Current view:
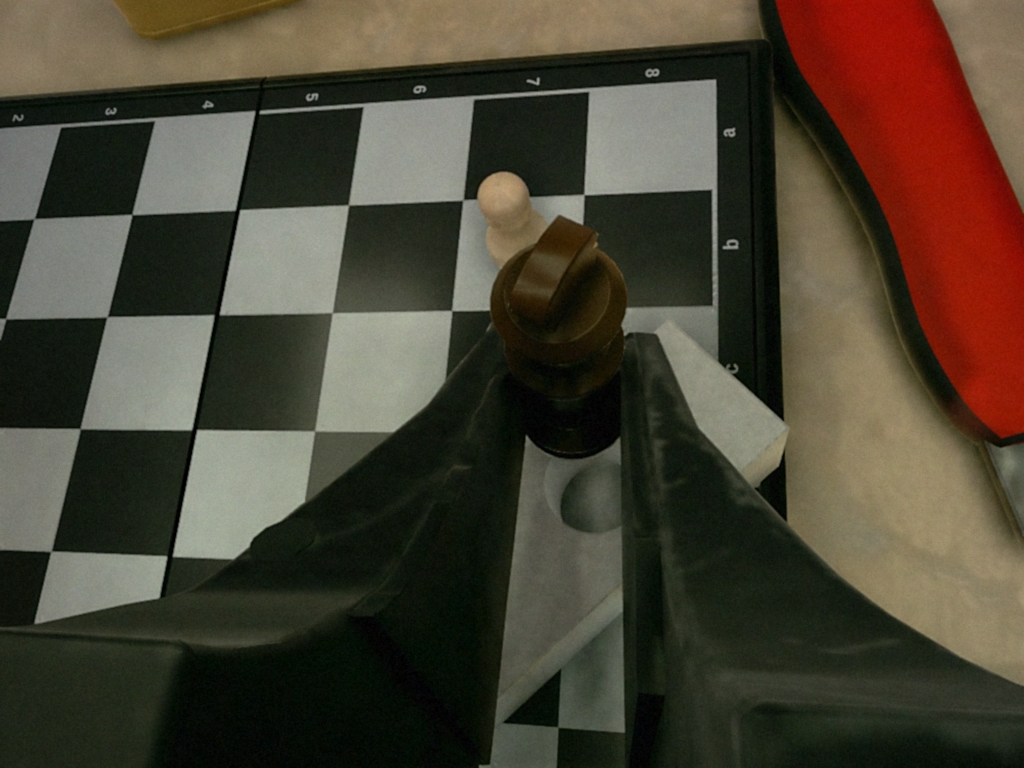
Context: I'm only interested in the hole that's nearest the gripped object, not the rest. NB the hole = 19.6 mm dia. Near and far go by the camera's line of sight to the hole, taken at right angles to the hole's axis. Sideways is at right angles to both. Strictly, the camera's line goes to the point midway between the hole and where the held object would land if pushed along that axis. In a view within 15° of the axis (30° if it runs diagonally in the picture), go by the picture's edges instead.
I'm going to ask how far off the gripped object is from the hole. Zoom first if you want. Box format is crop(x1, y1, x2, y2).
crop(360, 130, 830, 600)
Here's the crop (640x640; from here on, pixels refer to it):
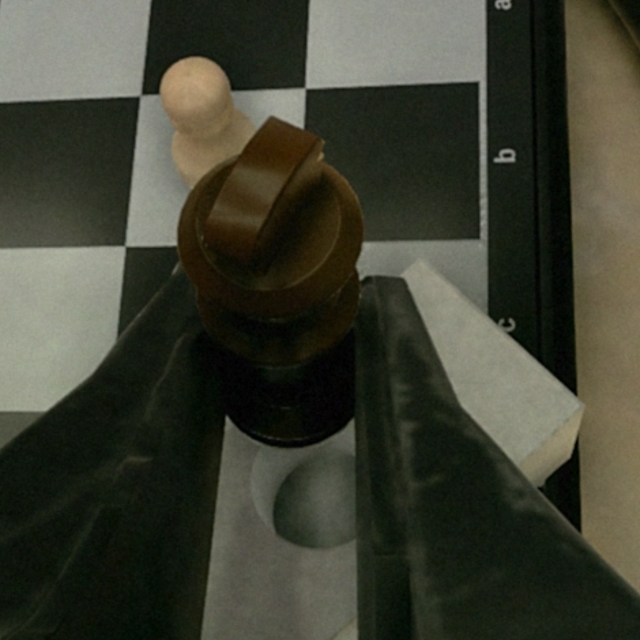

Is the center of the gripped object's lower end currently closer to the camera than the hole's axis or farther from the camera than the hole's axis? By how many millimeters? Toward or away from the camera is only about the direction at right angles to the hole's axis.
Farther, 5.0 mm

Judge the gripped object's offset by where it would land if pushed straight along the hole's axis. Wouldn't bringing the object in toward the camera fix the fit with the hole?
Yes

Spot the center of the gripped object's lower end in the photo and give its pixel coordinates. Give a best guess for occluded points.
[291, 386]

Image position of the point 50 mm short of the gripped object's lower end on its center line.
[264, 199]

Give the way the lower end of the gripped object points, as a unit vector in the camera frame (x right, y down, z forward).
[0.11, 0.35, 0.93]

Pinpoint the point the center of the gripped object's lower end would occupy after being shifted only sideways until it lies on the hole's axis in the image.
[295, 426]

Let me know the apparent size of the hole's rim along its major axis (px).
139 px

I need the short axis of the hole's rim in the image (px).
134 px

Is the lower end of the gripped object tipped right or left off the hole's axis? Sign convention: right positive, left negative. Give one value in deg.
-5

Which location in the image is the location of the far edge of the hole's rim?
[293, 418]

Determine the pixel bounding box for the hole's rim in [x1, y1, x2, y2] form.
[251, 414, 388, 548]

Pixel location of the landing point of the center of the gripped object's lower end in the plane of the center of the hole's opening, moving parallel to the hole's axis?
[315, 444]

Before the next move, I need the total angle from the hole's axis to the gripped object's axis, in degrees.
5 degrees
